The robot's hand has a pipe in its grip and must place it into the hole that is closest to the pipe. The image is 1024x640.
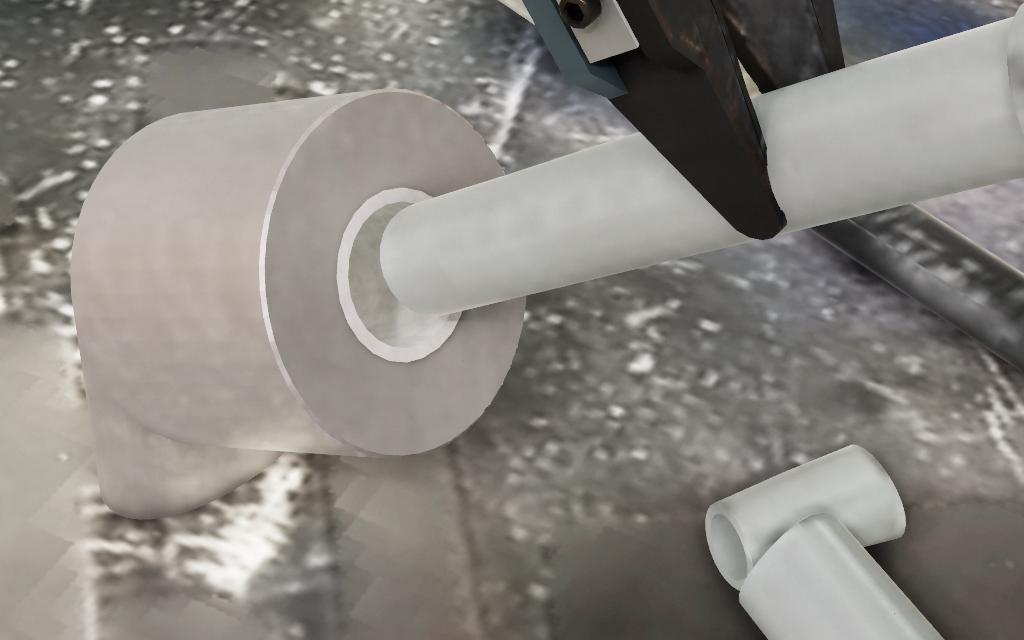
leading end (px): (427, 259)
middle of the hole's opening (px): (405, 273)
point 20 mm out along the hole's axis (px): (486, 271)
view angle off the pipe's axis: 41°
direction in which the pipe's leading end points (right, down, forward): [-0.66, 0.15, 0.74]
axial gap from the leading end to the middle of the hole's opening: 3.9 mm
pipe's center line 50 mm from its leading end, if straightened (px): (649, 252)
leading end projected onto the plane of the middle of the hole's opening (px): (412, 260)
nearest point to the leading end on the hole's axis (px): (420, 273)

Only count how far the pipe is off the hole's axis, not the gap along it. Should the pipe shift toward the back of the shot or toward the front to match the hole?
Toward the front

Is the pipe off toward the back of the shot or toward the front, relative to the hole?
Toward the back

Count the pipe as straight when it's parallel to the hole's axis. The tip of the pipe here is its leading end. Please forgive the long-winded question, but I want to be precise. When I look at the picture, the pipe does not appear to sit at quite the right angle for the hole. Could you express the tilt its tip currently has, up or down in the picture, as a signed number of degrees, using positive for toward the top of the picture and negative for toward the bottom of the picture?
-9°

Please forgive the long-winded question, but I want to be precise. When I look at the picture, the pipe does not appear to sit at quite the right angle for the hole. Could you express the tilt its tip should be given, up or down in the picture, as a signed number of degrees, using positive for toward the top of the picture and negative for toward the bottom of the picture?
+9°

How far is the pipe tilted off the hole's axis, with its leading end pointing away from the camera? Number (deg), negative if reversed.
5

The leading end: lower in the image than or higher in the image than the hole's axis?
higher

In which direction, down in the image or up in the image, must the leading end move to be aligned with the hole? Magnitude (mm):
down, 2.4 mm
